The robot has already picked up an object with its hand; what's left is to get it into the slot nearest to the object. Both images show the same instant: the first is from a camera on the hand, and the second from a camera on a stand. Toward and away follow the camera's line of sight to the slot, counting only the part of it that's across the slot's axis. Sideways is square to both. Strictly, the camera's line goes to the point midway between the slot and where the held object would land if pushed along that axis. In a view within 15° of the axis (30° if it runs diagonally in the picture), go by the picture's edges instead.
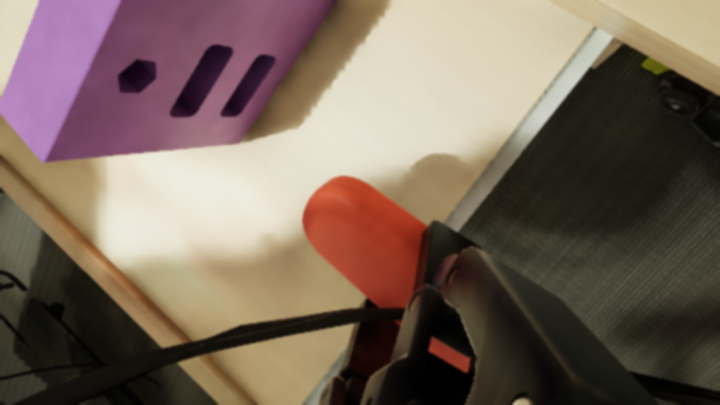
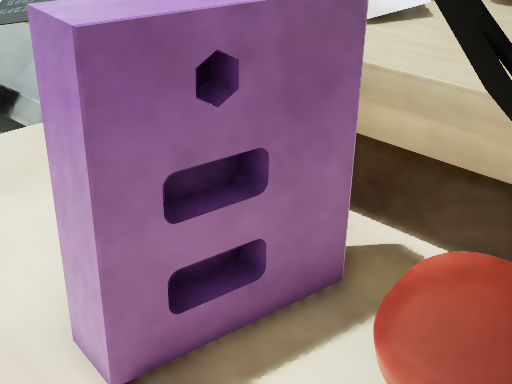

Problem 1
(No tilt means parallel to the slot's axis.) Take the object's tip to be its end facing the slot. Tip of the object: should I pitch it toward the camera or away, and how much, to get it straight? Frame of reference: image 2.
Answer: Away, 7°
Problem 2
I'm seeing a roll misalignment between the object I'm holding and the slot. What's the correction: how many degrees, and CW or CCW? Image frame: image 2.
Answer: 21° CW
